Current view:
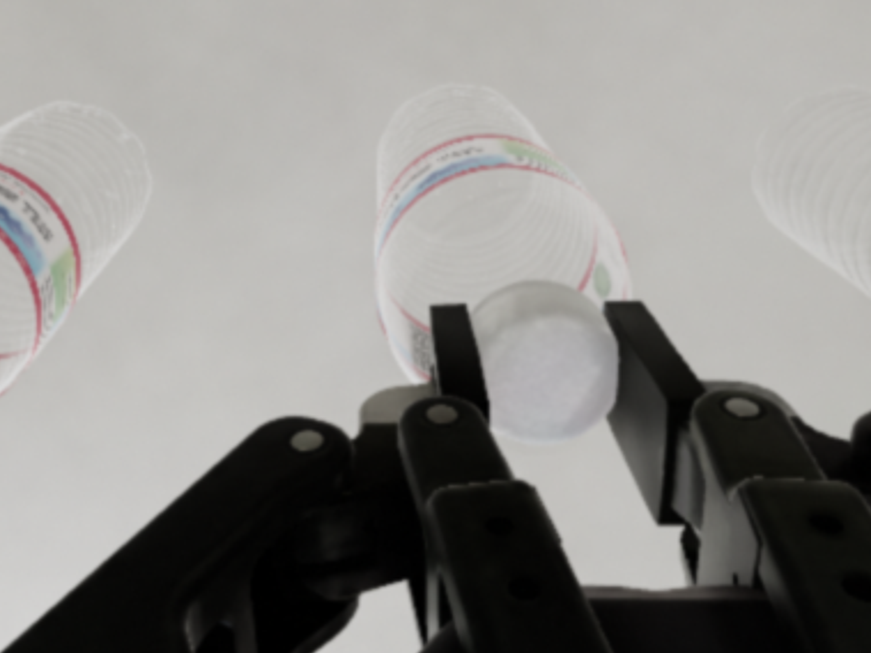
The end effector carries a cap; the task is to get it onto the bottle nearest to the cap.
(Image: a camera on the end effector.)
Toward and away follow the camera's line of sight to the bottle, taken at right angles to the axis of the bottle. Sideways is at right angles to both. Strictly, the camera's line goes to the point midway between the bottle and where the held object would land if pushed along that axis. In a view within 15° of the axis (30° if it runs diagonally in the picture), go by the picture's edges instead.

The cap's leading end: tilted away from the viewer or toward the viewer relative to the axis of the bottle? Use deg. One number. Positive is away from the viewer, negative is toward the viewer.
2
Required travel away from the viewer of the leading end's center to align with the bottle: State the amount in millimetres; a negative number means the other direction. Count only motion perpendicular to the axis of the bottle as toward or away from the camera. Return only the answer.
13.0
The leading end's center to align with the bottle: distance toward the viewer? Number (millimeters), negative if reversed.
-13.0
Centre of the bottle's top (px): (541, 406)
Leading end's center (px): (534, 349)
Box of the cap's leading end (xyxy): [457, 278, 610, 417]
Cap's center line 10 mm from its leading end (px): (543, 374)
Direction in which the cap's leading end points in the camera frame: [0.06, -0.28, 0.96]
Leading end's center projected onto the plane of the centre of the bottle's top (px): (532, 345)
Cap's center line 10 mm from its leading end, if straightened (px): (543, 375)
